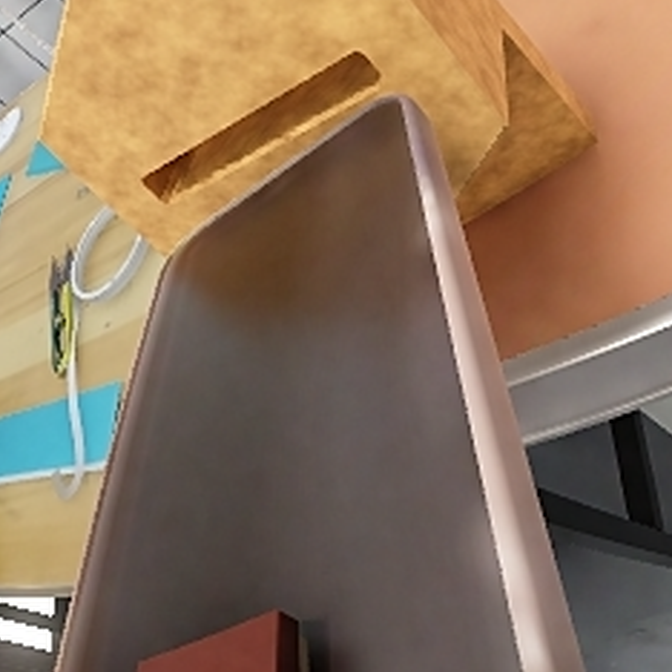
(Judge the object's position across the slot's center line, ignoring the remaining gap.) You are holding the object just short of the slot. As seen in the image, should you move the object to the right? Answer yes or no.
No
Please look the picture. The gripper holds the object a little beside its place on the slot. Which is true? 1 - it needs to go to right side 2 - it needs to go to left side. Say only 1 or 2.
2
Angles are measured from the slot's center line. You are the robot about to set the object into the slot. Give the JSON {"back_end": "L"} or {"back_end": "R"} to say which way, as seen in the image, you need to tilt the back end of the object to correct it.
{"back_end": "L"}
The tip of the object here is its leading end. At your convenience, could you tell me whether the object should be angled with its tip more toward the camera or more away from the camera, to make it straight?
Toward
